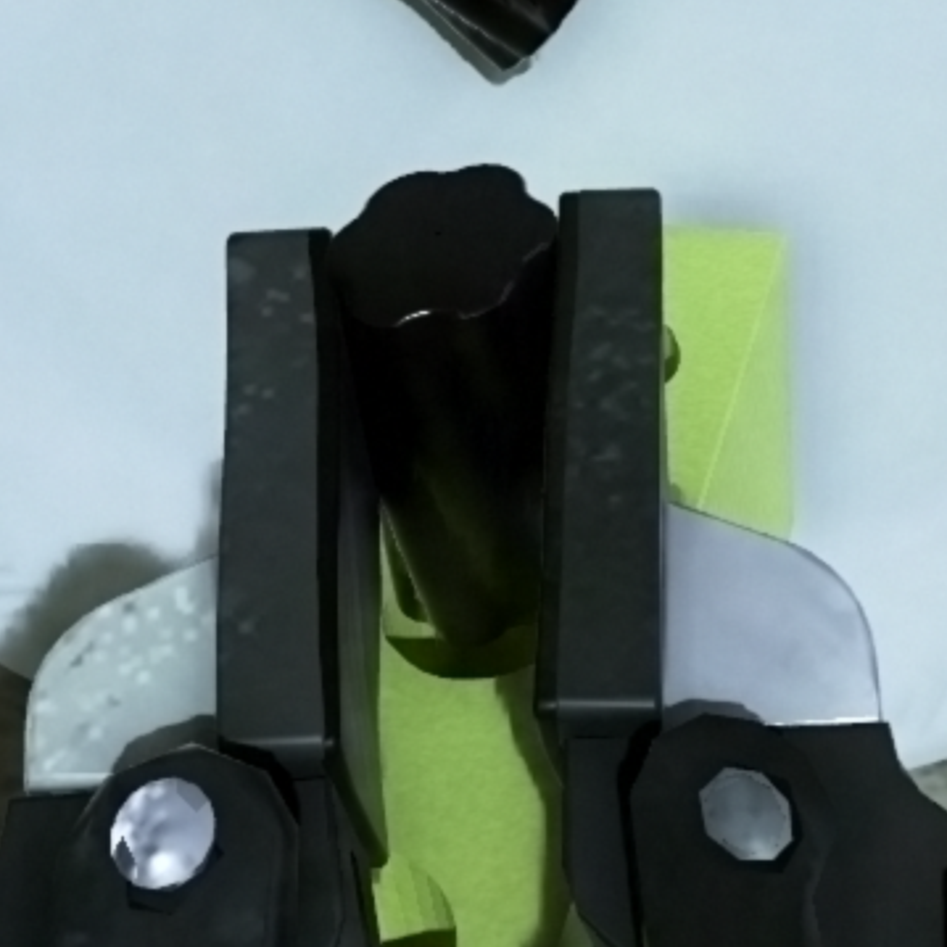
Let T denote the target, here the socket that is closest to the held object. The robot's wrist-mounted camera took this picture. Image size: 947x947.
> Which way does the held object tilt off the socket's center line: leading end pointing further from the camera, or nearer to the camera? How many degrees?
13 degrees further
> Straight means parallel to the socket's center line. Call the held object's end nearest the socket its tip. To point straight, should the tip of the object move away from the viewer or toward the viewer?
toward
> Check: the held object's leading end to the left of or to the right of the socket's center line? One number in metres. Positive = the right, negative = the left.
0.0005
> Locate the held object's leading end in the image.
(488, 571)
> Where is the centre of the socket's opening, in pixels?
(487, 597)
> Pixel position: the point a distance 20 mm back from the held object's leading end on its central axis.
(461, 428)
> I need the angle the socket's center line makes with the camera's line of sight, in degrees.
45
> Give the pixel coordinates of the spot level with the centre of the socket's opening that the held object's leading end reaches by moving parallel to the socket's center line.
(492, 596)
